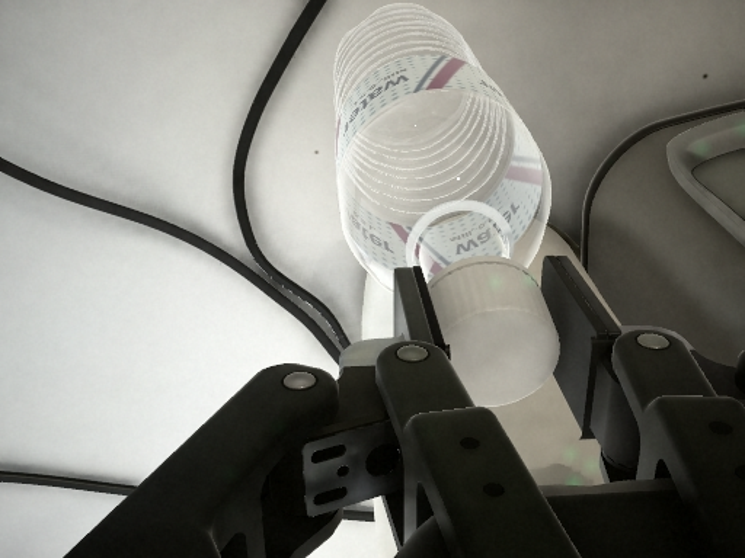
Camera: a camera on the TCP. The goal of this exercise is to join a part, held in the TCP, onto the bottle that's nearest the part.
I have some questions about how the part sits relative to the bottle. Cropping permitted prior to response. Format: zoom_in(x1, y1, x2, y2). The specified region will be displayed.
zoom_in(350, 110, 630, 390)
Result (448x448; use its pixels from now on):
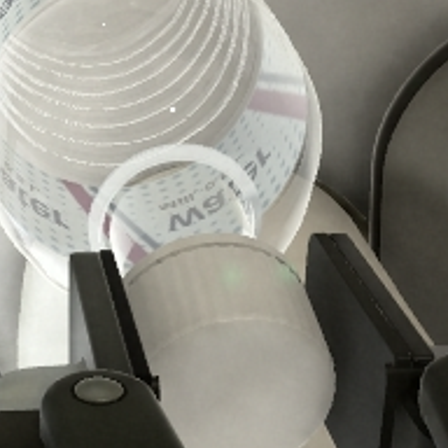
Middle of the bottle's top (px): [191, 277]
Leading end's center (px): [205, 315]
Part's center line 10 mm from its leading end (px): [219, 362]
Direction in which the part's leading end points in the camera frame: [-0.07, -0.58, 0.81]
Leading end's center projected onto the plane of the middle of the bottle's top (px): [183, 247]
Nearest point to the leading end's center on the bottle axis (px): [214, 347]
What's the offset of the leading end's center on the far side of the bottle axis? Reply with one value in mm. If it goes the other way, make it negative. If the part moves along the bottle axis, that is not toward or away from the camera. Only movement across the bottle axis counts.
-5.5
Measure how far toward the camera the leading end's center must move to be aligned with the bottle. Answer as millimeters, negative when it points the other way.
-5.5
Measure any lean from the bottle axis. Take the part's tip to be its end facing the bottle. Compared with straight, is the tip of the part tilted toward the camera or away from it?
The tip is tilted 5° toward the camera.
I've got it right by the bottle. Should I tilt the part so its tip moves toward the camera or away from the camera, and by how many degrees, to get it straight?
Tip away from the camera, 5°
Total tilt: 5°
